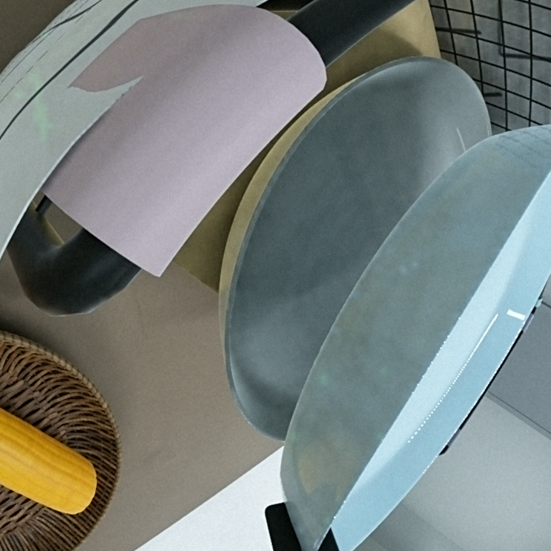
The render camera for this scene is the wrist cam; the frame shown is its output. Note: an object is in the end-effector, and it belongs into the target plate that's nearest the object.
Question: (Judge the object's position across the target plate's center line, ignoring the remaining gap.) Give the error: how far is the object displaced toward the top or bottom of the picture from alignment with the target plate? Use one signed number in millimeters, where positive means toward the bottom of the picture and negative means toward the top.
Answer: +18.1 mm
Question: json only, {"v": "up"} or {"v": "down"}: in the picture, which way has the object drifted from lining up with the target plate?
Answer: {"v": "down"}
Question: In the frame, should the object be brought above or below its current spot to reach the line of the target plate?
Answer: Above
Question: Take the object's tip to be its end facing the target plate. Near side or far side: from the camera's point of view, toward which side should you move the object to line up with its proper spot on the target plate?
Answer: Far side
